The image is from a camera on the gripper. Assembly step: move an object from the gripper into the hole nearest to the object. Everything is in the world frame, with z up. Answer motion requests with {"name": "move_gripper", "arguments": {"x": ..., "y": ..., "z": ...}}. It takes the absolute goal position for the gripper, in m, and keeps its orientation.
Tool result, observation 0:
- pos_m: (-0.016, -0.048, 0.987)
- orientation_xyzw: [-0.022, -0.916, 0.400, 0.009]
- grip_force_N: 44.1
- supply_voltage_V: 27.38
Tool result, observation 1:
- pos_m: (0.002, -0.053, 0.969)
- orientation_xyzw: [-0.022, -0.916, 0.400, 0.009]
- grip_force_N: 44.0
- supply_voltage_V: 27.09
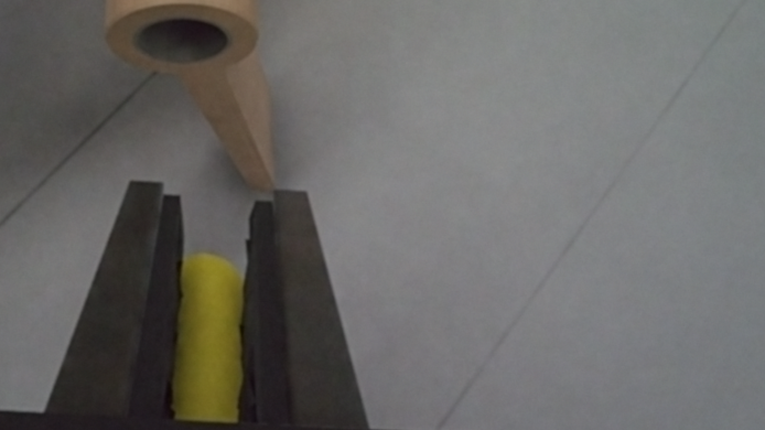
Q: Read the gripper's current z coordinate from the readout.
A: 0.969
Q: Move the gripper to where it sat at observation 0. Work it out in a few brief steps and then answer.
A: Now at (0.002, -0.053, 0.969)
Move by (-0.018, 0.005, 0.018)
x: 0.002 - 0.018 = -0.016
y: -0.053 + 0.005 = -0.048
z: 0.969 + 0.018 = 0.987
Answer: {"name": "move_gripper", "arguments": {"x": -0.016, "y": -0.048, "z": 0.987}}
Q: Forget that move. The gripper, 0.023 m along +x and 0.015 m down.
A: {"name": "move_gripper", "arguments": {"x": 0.025, "y": -0.053, "z": 0.954}}
